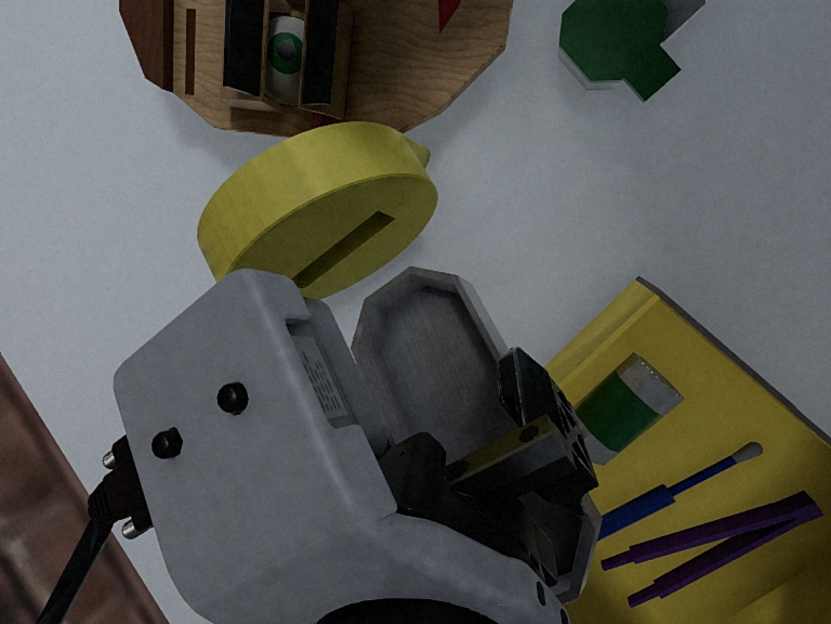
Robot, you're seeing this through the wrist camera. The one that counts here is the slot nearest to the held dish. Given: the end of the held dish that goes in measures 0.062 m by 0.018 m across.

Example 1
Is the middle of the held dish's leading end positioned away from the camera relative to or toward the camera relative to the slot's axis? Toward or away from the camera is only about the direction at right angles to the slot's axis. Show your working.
Leading end at (396, 286), slot at (338, 252)
Gap along the axis ≈ 31.1 mm
Pushed straight in, it lands at (365, 233)
Its miss has a component of 3.1 px toward the camera
Scale that way ≈ 0.78 px/mm
Offset = 3.1 / 0.78 = 4.0 mm
=> Toward
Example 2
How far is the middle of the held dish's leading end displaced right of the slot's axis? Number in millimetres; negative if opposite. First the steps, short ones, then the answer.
Leading end at (396, 286), slot at (338, 252)
Gap along the axis ≈ 31.1 mm
Pushed straight in, it lands at (365, 233)
Its miss has a component of 33.3 px right
Scale that way ≈ 2.02 px/mm
Offset = 33.3 / 2.02 = 16.5 mm
=> 16.5
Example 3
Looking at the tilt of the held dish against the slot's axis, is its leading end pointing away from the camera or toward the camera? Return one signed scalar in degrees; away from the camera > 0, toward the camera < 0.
11
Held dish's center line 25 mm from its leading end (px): (417, 331)
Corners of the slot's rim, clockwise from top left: (281, 286), (378, 210), (395, 218), (304, 288)
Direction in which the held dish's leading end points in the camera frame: [-0.40, -0.83, 0.38]
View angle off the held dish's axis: 64 degrees
